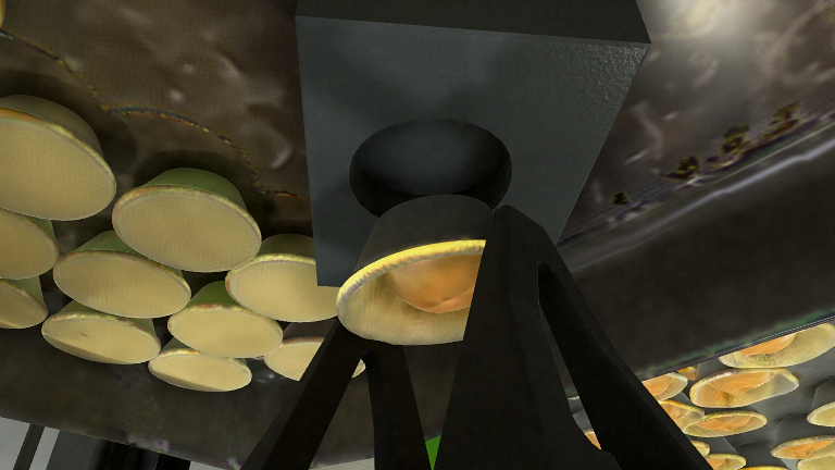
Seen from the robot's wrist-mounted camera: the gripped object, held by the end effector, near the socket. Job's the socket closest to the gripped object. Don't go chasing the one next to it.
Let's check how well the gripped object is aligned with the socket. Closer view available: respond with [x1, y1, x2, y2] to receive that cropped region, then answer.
[290, 10, 650, 370]
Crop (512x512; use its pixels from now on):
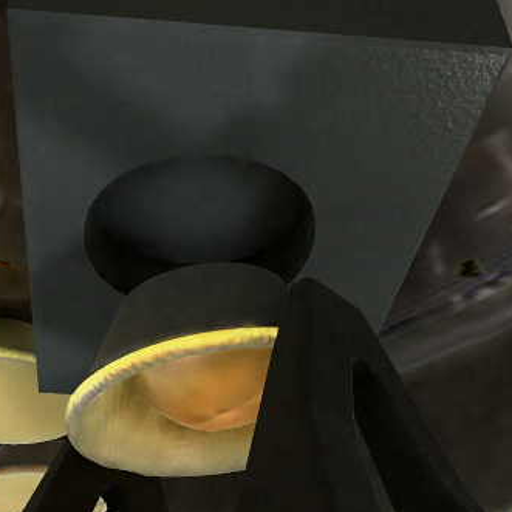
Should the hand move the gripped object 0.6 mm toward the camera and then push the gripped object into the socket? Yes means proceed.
No. That move goes the wrong way. Swing the gripped object's back end 7 degrees left and 6 degrees toward the camera, pivoting on its leading end. Shift the gripped object 0.6 mm away from the camera. Then push it straight in.
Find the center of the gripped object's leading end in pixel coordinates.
[203, 308]
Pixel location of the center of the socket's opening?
[201, 241]
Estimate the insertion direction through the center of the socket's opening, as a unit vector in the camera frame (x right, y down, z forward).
[0.00, -0.81, 0.59]
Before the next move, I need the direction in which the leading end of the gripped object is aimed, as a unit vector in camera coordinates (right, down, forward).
[-0.12, -0.86, 0.50]
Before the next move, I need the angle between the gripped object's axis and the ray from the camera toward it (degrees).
59
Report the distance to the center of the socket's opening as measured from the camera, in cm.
17.0 cm
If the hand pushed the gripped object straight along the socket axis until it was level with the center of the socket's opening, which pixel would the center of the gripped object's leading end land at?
[202, 239]
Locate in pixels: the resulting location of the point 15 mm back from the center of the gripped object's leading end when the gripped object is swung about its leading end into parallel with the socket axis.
[204, 377]
